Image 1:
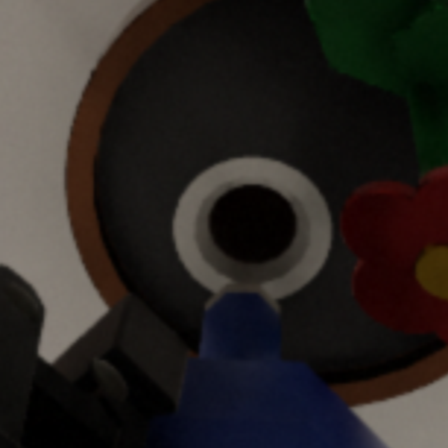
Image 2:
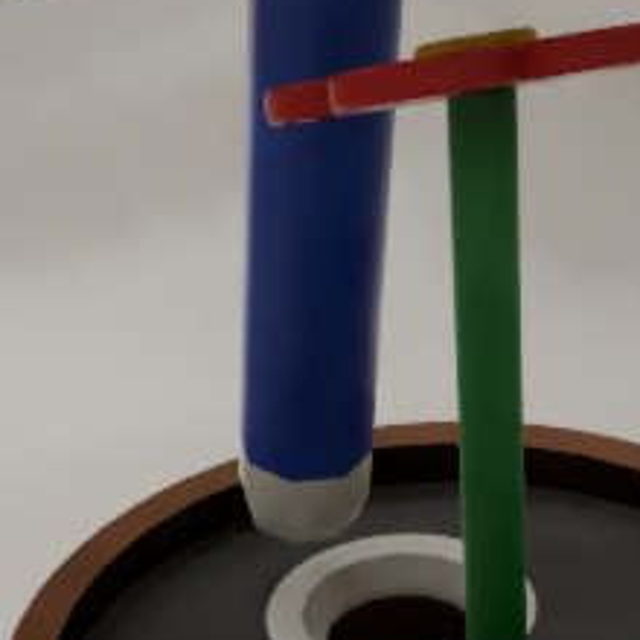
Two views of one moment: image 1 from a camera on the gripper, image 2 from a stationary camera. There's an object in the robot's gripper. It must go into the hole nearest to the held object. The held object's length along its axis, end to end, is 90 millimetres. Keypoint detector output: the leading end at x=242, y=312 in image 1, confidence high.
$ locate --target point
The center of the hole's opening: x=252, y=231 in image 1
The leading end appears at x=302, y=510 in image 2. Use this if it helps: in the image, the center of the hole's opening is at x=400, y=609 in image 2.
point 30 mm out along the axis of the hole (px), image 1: x=243, y=325
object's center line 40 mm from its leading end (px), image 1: x=236, y=417
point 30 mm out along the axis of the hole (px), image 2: x=381, y=277
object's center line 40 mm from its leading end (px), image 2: x=322, y=64
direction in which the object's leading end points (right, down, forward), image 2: [-0.01, 0.72, 0.69]
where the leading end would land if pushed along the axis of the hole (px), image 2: x=307, y=572
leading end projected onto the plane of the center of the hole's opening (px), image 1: x=244, y=293
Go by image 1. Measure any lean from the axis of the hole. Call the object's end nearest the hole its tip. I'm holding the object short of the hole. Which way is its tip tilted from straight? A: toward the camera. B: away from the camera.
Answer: B
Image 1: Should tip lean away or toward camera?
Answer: toward
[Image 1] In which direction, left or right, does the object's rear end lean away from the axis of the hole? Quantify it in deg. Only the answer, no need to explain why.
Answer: right, 1 deg
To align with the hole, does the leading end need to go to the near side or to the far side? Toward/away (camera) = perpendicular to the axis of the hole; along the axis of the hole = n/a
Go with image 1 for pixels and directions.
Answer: near side
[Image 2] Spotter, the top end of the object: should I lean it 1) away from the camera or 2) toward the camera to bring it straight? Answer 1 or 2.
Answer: 1
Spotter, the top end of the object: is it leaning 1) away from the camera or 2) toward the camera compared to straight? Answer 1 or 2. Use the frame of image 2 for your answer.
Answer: 2
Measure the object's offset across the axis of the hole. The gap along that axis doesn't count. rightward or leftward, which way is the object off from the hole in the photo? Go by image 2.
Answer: leftward
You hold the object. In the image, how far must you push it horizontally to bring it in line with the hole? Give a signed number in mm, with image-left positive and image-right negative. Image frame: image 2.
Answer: -7 mm
